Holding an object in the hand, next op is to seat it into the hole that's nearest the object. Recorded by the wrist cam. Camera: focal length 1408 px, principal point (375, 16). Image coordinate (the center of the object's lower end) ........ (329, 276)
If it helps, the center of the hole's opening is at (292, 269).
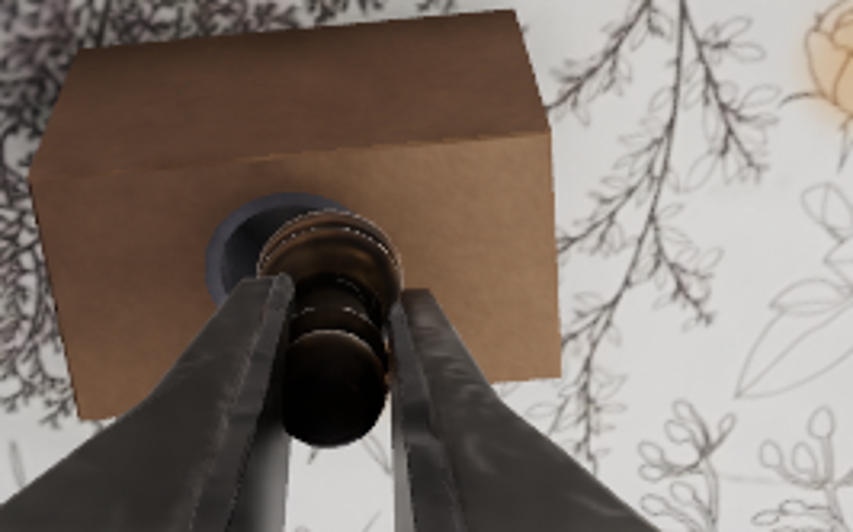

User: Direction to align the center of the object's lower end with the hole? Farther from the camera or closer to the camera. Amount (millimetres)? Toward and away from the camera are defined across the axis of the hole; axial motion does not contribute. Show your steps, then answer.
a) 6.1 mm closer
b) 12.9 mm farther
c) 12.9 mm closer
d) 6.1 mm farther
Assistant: Leading end at (329, 276), hole at (292, 269)
Gap along the axis ≈ 10.5 mm
Pushed straight in, it lands at (329, 226)
Its miss has a component of 43.2 px closer to the camera
Scale that way ≈ 7.14 px/mm
Offset = 43.2 / 7.14 = 6.1 mm
Answer: d
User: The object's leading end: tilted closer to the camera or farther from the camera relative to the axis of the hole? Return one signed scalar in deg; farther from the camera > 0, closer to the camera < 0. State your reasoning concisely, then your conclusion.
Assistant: If it were straight, the object would be seen about 34° from end-on
It's seen about 27° from end-on
Its back end leans 34 - 27 = 7° closer to the camera, so its leading end points farther from the camera
Answer: 7
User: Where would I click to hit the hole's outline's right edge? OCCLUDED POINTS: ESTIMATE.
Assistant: (366, 270)
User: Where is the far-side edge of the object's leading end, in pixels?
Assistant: (327, 342)
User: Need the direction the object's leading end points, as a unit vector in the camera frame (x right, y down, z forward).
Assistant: [-0.03, -0.28, 0.96]
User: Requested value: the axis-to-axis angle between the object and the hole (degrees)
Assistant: 7
